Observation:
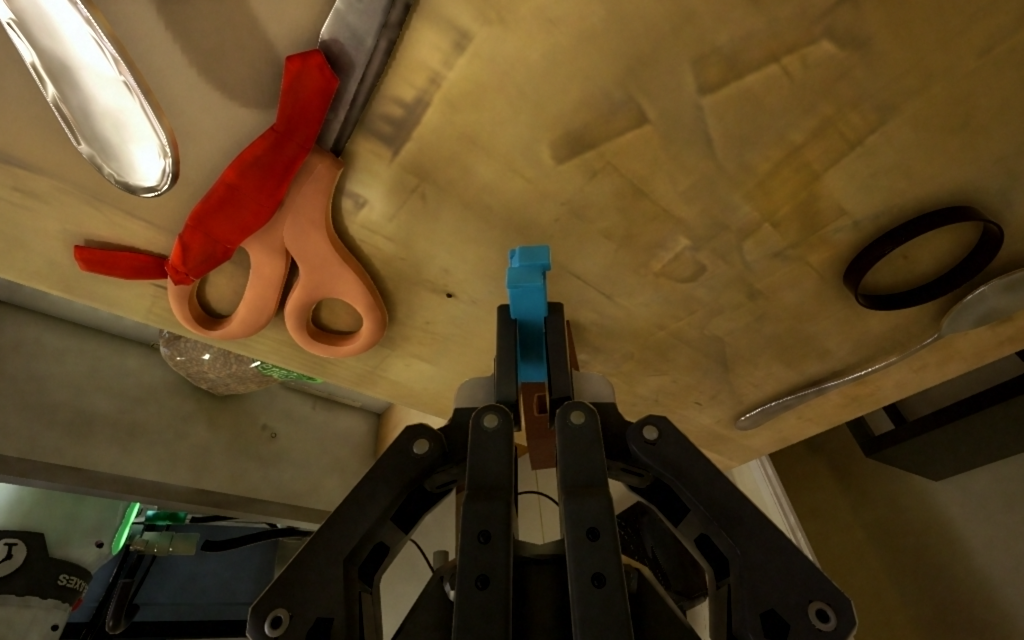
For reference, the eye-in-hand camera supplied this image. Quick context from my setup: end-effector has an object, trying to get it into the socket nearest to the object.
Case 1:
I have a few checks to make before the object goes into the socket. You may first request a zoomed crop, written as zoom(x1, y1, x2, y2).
zoom(420, 260, 620, 460)
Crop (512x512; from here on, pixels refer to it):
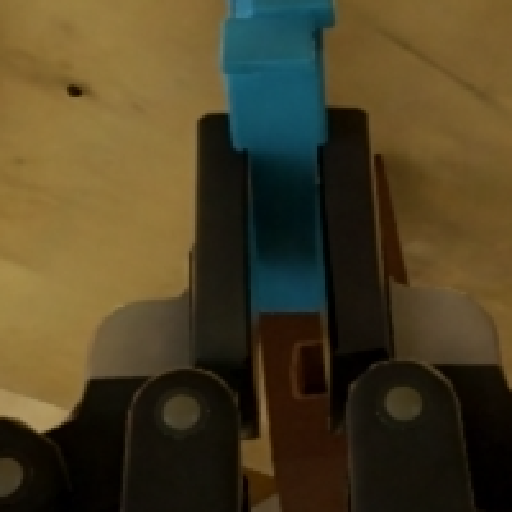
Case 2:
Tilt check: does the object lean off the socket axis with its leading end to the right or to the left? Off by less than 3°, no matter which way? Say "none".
none
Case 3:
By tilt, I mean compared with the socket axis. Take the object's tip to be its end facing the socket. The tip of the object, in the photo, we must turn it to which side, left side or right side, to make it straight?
right
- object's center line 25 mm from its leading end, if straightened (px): (279,184)
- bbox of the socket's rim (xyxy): [296, 339, 373, 395]
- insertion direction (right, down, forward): [0.11, 0.65, 0.75]
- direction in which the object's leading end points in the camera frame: [0.08, 0.67, 0.74]
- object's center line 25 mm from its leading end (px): (284,180)
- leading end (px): (292,289)
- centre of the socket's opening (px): (332,366)
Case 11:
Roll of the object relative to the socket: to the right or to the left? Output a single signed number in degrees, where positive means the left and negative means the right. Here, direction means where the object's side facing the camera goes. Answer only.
6
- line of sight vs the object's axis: 36°
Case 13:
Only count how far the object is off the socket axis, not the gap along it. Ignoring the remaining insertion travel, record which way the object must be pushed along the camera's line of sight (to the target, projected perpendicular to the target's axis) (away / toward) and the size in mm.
Away, 2.6 mm
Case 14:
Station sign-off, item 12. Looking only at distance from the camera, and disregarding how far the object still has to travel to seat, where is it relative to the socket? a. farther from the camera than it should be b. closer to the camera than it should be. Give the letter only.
b
